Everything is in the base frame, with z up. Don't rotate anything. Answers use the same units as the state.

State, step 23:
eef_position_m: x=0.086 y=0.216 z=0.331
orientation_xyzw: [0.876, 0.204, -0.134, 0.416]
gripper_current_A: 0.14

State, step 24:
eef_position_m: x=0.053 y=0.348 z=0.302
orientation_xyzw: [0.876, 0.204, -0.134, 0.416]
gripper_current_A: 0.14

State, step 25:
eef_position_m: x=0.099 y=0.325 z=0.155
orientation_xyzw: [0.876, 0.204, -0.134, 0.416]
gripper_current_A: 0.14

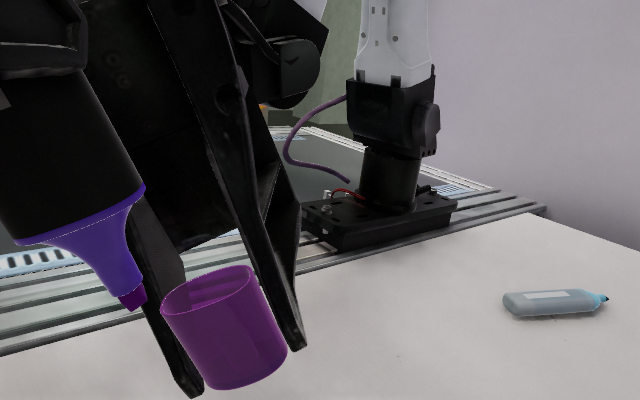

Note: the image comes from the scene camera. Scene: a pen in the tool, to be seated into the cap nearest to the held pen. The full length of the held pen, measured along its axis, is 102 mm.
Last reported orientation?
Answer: [0.876, 0.204, -0.134, 0.416]
